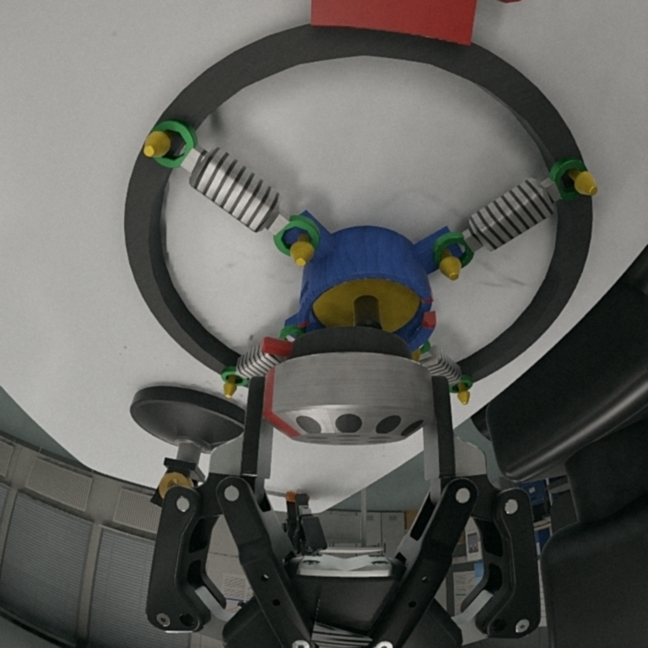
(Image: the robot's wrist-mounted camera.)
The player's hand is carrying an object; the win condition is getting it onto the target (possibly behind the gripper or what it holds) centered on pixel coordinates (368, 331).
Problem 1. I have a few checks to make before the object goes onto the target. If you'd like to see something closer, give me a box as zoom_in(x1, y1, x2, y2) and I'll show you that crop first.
zoom_in(210, 250, 450, 490)
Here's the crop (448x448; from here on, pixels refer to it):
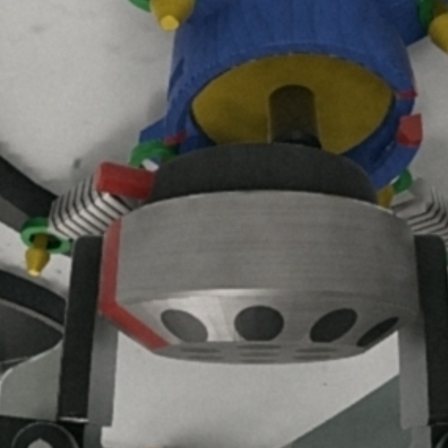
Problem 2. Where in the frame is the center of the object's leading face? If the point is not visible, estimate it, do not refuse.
x=258, y=189
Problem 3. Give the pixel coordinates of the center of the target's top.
x=295, y=152
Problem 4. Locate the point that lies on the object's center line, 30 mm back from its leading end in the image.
x=258, y=329
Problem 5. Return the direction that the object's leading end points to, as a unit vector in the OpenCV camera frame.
[0.02, -0.90, 0.44]
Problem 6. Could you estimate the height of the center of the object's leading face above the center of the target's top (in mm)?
11.2 mm
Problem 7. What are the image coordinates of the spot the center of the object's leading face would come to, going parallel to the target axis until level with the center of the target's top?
x=257, y=148
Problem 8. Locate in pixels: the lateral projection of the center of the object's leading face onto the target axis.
x=298, y=193
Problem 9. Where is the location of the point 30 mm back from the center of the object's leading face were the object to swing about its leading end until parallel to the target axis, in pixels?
x=260, y=318
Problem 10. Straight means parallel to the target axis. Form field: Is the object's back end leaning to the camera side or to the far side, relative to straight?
The back end leans 15° to the far side.
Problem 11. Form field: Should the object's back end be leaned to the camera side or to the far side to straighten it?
The back end should be leaned 15° to the camera side.
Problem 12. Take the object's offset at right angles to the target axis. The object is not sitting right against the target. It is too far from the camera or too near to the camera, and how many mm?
Too near to the camera, by 2.1 mm.
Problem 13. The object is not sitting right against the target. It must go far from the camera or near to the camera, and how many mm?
Far from the camera, by 2.1 mm.
